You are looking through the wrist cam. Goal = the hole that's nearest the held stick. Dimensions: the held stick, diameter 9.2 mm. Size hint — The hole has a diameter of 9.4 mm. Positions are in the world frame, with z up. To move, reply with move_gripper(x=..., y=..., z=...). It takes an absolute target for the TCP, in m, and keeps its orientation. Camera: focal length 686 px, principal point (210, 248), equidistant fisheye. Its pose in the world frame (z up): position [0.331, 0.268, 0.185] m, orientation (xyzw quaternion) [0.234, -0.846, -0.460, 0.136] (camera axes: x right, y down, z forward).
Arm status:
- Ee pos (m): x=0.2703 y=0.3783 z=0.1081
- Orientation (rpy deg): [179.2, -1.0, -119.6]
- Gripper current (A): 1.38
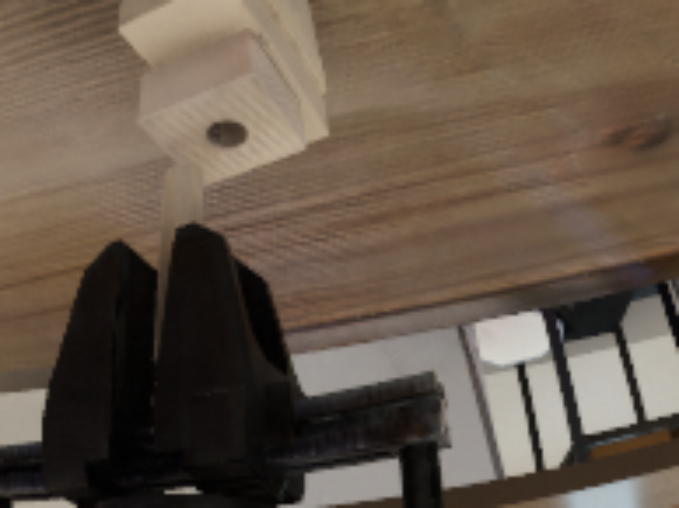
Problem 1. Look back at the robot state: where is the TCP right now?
x=0.2703 y=0.3783 z=0.1081

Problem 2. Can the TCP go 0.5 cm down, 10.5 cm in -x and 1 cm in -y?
move_gripper(x=0.1653, y=0.3683, z=0.1031)
